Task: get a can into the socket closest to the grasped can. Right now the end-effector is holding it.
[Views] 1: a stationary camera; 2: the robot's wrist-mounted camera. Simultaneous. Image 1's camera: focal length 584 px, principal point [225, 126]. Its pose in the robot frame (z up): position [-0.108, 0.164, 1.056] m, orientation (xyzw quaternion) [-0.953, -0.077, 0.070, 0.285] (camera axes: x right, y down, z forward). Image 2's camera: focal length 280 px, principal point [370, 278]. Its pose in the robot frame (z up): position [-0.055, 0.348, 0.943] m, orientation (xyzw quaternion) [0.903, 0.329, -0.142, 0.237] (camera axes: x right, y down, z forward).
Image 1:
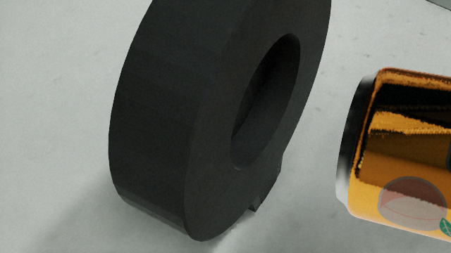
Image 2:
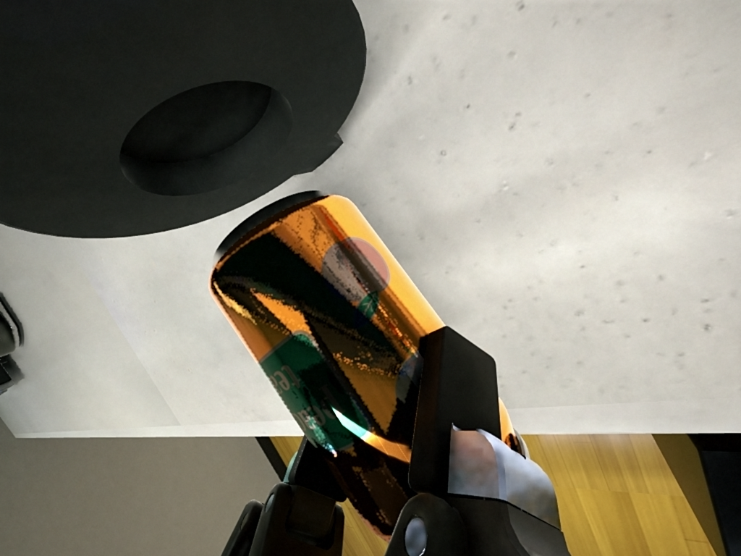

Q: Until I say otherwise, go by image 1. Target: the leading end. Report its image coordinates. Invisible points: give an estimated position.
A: [351, 137]

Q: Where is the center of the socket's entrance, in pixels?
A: [267, 102]

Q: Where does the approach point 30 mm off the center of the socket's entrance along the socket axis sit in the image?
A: [336, 131]

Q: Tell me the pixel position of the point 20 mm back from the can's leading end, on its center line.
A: [405, 149]

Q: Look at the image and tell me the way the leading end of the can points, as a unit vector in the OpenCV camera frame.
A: [-0.91, -0.21, 0.35]

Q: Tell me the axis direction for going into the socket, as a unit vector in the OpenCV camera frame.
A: [-0.86, -0.38, 0.35]

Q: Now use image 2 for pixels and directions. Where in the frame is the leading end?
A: [278, 235]

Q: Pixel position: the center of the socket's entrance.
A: [219, 148]

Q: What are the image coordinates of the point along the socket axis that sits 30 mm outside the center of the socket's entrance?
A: [266, 222]

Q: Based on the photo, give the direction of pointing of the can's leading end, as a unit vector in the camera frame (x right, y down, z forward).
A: [-0.59, -0.80, 0.08]

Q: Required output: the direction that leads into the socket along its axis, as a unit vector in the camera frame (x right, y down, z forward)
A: [-0.52, -0.85, -0.08]

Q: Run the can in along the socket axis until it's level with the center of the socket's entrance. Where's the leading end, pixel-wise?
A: [222, 147]

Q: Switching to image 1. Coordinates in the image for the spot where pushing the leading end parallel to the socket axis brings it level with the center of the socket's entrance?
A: [268, 102]

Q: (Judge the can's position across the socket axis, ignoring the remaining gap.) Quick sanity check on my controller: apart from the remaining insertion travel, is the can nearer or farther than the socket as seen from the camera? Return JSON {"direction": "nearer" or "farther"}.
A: {"direction": "farther"}
